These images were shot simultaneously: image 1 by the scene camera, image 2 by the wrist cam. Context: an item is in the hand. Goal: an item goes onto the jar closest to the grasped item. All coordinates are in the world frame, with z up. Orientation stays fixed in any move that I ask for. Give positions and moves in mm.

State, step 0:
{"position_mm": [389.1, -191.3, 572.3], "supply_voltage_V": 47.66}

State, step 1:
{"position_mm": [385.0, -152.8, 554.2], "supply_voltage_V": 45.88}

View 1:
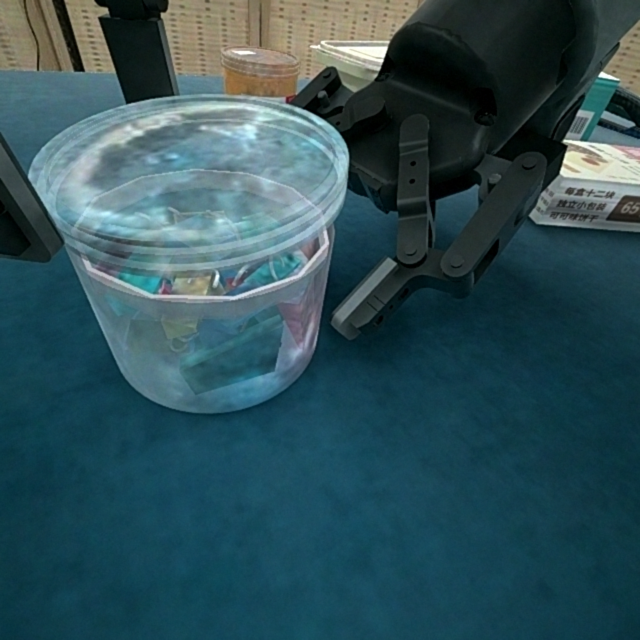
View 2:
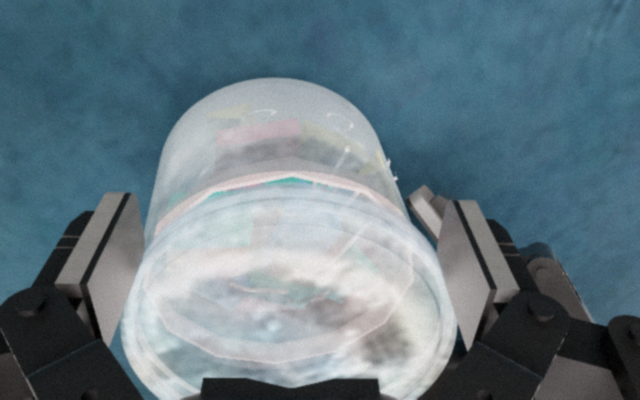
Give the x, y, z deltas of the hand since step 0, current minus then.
[-4.1, 38.5, -18.1]
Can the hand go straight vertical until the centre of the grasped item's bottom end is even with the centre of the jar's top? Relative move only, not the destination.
[0.0, 0.0, -14.4]
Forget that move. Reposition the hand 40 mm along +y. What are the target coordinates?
[385.0, -112.8, 554.2]
